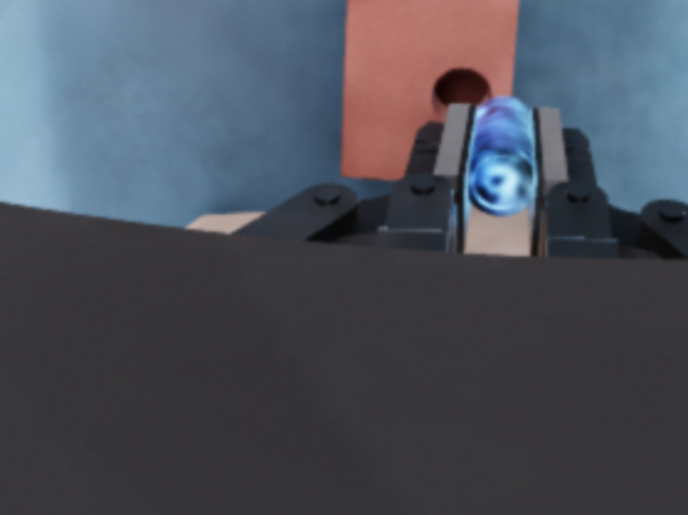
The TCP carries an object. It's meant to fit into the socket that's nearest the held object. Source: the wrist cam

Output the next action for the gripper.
Tilt the object's back end 4° right and 5° toward the top of the picture, pivoting on its leading end. Shift the object 11.0 mm left and 2.4 mm toward the top of the picture. Then guide it straight in.
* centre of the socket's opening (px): (461,97)
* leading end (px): (503,126)
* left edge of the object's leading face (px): (471,125)
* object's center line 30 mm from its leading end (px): (501,169)
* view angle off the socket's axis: 13°
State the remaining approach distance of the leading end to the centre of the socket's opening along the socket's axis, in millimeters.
Unclear when looking along the axis: probably 10 to 34 mm. A side view would help.
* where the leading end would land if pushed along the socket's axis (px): (497,105)
